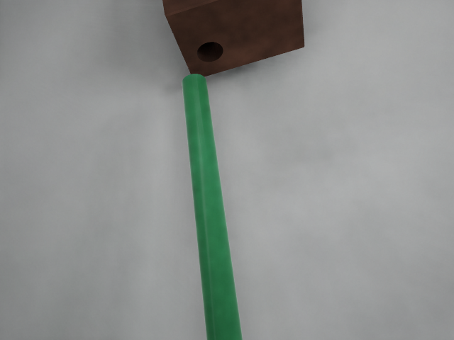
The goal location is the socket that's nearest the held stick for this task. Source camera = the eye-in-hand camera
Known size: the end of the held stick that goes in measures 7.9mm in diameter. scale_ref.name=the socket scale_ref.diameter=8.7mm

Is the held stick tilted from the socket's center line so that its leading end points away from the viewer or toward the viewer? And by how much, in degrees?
away, 1°
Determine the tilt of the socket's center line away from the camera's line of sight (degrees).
44°
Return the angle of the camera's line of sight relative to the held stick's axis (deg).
46°
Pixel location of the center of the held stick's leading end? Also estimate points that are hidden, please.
[194, 82]
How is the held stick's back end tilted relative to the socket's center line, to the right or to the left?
left
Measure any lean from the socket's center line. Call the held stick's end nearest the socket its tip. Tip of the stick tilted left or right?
Right
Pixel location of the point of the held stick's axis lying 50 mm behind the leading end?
[212, 229]
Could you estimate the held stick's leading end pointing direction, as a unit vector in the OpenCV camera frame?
[-0.13, -0.85, 0.51]
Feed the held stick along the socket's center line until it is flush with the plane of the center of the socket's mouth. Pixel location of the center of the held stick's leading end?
[189, 55]
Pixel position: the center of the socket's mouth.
[210, 52]
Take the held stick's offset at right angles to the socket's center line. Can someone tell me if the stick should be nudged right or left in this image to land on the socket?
It should be nudged right.
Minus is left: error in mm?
-7 mm
